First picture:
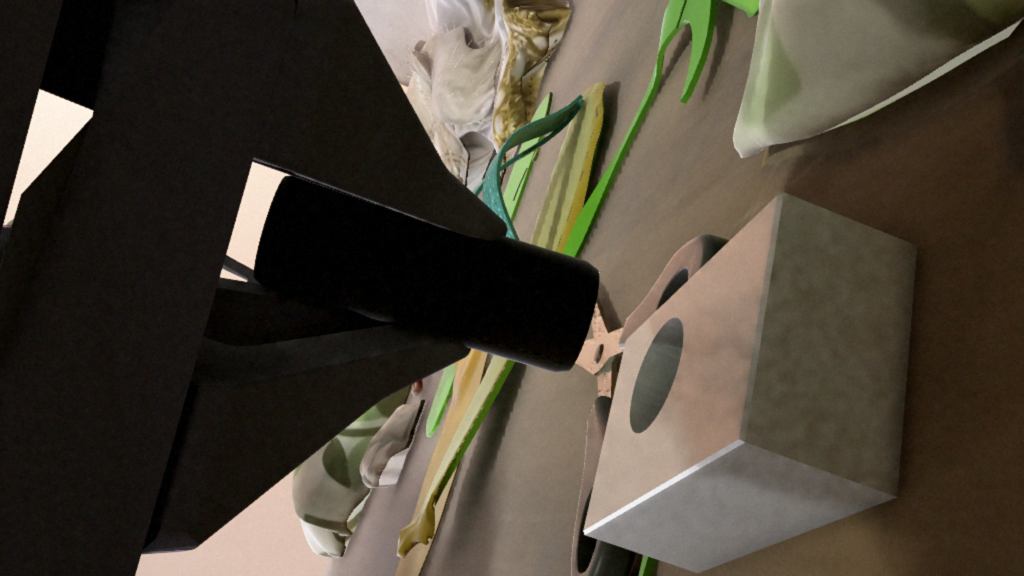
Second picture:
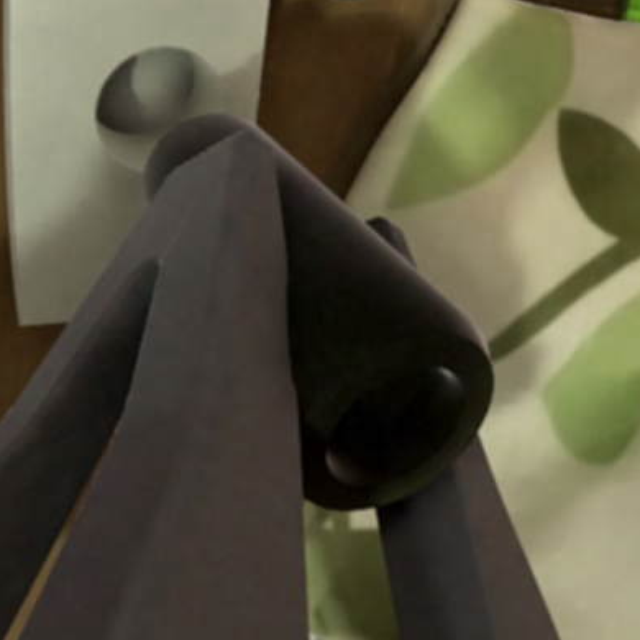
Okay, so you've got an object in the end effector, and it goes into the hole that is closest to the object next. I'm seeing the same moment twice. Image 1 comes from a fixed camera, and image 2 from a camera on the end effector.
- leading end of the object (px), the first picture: (581, 319)
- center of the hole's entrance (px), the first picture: (655, 375)
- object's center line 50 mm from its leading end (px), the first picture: (295, 235)
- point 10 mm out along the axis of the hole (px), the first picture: (603, 355)
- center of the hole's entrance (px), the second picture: (161, 111)
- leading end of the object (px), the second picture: (208, 176)
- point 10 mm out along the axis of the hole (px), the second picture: (178, 134)
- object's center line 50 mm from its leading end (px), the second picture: (373, 397)
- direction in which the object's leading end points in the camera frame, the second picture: [-0.30, -0.34, 0.89]
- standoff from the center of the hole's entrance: 16 mm
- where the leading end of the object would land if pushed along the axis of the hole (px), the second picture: (178, 135)
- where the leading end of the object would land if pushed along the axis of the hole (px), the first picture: (668, 352)
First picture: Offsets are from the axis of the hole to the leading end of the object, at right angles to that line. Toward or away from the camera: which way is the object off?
Toward the camera
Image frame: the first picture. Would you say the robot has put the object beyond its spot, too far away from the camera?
No
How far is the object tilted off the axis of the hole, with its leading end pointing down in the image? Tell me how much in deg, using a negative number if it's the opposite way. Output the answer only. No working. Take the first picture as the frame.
-4
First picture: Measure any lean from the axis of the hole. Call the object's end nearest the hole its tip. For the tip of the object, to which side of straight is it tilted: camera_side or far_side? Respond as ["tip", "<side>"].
["tip", "camera_side"]
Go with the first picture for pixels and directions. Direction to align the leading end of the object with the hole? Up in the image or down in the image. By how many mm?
down, 4 mm
